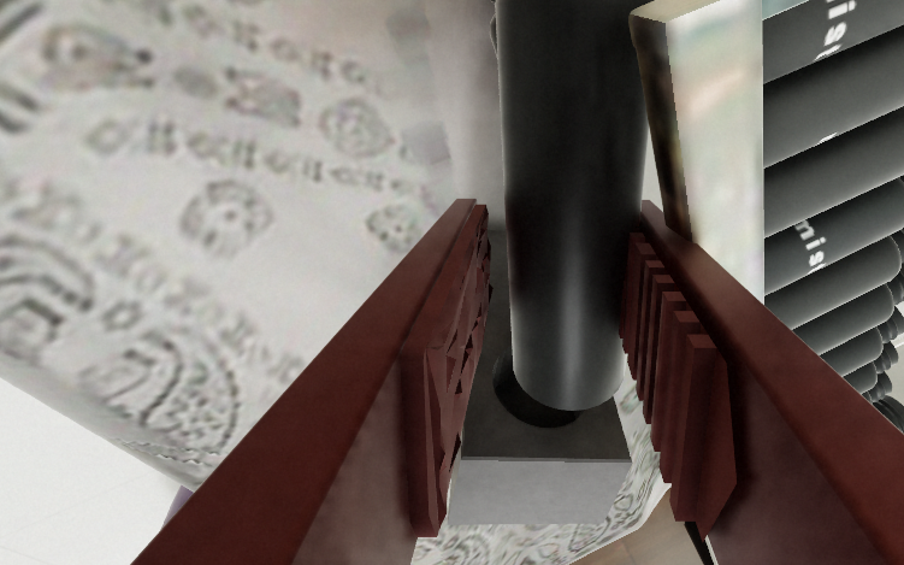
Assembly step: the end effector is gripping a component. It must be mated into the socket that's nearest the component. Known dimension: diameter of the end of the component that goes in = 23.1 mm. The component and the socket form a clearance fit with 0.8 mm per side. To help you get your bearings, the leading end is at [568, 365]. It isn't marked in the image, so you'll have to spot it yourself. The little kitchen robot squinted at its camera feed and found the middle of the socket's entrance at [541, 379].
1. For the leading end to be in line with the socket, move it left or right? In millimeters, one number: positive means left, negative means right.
4.9
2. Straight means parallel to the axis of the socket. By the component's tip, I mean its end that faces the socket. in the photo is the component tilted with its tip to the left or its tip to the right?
right
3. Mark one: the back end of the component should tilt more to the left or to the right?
right
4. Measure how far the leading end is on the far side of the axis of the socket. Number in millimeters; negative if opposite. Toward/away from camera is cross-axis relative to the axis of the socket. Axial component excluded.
-9.7
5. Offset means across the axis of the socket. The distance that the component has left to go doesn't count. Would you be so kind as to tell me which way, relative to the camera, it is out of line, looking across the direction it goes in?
Toward the camera
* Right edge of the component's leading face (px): [624, 377]
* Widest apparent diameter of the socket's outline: 101 px
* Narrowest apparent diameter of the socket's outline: 82 px
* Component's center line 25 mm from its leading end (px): [571, 266]
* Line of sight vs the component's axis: 42°
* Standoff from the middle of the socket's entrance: 18.1 mm
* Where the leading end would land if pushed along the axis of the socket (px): [550, 421]
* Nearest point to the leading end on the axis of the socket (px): [557, 326]
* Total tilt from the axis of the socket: 12°
